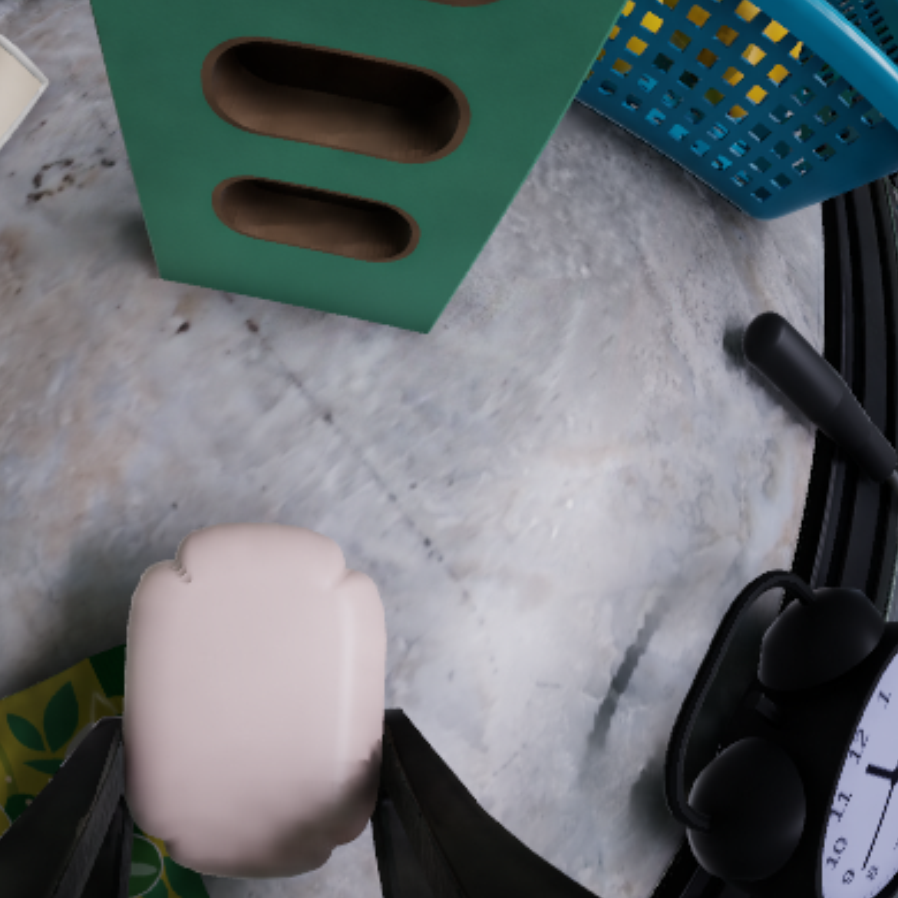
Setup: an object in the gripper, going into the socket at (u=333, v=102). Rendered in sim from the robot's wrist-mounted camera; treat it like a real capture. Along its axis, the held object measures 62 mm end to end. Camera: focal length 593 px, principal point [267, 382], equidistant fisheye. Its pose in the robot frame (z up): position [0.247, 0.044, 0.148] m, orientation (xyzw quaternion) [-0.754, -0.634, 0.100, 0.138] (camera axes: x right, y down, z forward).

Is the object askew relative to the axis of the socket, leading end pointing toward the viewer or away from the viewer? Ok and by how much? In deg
1° away
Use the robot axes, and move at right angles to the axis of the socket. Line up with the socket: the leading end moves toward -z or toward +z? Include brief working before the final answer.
Move to the right ≈ -3.1 mm, along [0.38, 0.92, -0.02]
Move away from the viewer ≈ -28.9 mm, along [-0.01, -0.02, -1.00]
z: -3.1 × -0.02 + -28.9 × -1.0 = 29.0 mm
=> +z
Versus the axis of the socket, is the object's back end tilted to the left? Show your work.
Leading end at [260, 523]
50 mm back along its center line: [248, 813]
If it were straight, that would be at [196, 804]
The difference has a component of 52.8 px to the right
At about 6.09 px/mm, that's 52.8 / 6.09 = 8.7 mm
Its back end leans asin(8.7 / 50) = 10° that way, so its leading end points to the left
=> no
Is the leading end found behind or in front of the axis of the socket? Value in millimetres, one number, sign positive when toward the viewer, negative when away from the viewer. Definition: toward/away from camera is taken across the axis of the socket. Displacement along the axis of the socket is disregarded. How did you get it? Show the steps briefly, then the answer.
Leading end at [260, 523], socket at [333, 102]
Gap along the axis ≈ 65.3 mm
Pushed straight in, it lands at [328, 204]
Its miss has a component of 100.7 px away from the viewer
Scale that way ≈ 3.49 px/mm
Offset = 100.7 / 3.49 = 28.9 mm
=> -28.9
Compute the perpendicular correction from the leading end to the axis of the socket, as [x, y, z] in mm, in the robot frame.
[-0.9, -2.2, 28.9]
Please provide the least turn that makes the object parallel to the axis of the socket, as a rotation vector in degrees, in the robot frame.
[0, 1, -10]
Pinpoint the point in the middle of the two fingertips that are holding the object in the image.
[252, 736]
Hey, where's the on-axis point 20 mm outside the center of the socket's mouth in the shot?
[313, 190]
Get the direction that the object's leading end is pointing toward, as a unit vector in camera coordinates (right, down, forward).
[0.04, -0.94, 0.35]
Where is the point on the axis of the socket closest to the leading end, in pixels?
[244, 494]
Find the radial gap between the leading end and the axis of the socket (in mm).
29.0
